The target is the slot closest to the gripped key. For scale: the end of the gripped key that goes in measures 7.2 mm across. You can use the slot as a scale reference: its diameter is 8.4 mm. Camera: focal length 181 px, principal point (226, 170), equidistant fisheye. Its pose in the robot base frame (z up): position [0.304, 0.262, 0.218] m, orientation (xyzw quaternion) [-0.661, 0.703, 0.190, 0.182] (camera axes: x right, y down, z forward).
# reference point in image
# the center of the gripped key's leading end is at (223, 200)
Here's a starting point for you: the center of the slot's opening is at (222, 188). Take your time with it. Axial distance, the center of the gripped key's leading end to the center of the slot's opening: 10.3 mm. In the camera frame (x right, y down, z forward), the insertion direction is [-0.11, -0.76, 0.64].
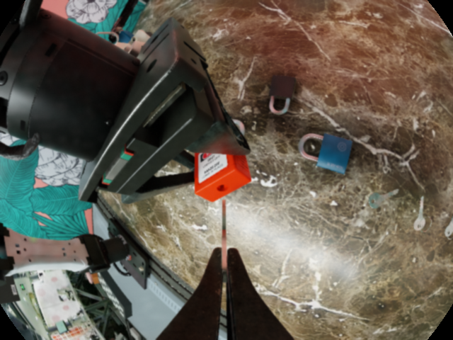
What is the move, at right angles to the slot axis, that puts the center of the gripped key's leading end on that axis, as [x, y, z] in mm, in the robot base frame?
[0.3, -0.3, 0.2]
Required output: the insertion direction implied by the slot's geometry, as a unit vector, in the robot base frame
[0.77, 0.38, -0.51]
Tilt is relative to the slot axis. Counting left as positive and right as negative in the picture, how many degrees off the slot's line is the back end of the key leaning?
4°
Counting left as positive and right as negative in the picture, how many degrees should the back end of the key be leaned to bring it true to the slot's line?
-4°
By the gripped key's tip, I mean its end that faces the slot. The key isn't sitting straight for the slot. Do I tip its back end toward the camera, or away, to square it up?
Away
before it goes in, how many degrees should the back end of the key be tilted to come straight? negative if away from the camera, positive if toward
-18°
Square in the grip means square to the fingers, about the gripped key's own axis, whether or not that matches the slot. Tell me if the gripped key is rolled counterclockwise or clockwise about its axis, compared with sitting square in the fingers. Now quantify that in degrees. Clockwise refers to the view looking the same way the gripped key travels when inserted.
Unclear from this view: somewhere between 12 degrees clockwise and 29 degrees counterclockwise. I'd look again from closer, or from another side.
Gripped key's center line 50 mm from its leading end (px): (224, 267)
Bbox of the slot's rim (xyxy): [216, 184, 228, 191]
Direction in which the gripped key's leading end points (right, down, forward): [-0.02, -0.54, 0.84]
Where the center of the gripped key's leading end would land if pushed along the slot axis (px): (222, 188)
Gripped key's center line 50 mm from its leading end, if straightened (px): (233, 274)
